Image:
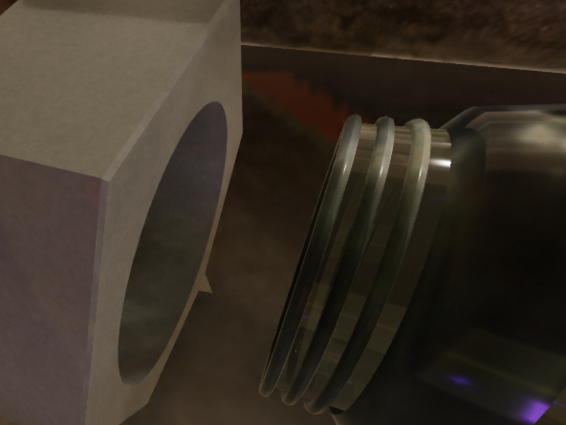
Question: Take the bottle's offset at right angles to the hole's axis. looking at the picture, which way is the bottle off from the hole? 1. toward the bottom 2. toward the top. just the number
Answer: 2

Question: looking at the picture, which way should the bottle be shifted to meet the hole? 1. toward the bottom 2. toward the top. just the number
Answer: 1

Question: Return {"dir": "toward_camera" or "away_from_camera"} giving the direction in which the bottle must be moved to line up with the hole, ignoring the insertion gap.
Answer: {"dir": "toward_camera"}

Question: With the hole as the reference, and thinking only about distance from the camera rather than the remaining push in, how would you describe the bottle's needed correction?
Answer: Closer to the camera

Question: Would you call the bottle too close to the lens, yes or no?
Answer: No

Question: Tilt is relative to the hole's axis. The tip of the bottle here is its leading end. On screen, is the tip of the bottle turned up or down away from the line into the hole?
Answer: down

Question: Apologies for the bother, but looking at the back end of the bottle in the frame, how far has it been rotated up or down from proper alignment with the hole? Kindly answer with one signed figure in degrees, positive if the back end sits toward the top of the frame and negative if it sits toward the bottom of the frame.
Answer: +3.1°

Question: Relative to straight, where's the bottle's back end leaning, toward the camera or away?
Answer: It's leaning toward the camera.

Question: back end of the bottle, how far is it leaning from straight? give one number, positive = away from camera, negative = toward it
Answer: -2.5°
